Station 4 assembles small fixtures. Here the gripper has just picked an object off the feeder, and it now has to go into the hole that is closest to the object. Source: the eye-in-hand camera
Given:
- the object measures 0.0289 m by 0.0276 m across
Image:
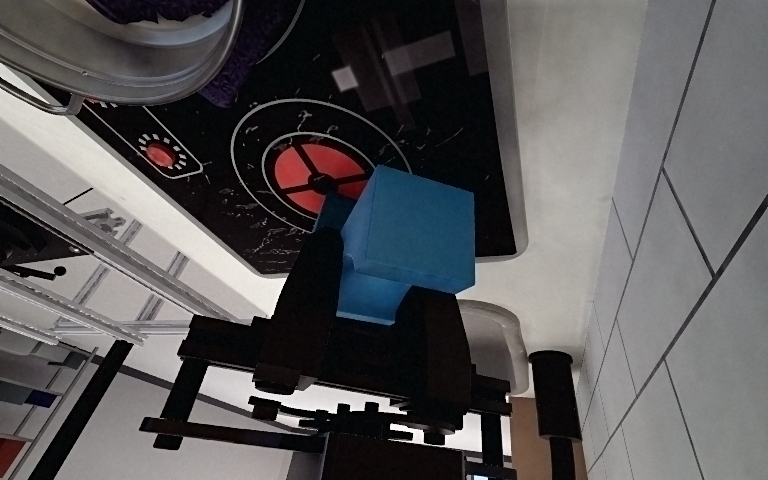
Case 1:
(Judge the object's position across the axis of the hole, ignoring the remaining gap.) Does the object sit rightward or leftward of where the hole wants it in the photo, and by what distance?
Leftward, 1 mm
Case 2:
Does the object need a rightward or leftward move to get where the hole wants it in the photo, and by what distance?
Rightward, 1 mm
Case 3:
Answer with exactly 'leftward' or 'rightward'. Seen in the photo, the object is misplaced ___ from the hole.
leftward
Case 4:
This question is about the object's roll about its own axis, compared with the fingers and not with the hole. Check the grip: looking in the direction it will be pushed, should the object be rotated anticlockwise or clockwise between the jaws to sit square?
It should be rotated clockwise between the jaws.
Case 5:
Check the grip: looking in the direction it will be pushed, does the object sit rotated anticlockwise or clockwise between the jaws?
It sits rotated anticlockwise between the jaws.
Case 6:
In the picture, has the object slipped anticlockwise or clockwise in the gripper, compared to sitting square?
anticlockwise
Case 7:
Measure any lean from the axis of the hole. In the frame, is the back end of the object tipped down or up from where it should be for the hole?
down
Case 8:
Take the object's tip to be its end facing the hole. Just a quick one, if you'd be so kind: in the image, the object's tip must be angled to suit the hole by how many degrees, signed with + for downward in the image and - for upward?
+9°
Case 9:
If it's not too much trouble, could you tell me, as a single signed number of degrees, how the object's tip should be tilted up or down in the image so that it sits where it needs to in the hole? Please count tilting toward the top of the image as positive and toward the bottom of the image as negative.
-9°
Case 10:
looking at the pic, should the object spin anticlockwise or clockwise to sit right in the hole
clockwise
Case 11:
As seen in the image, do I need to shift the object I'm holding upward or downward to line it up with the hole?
upward
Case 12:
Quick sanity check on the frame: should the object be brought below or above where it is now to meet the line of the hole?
Above
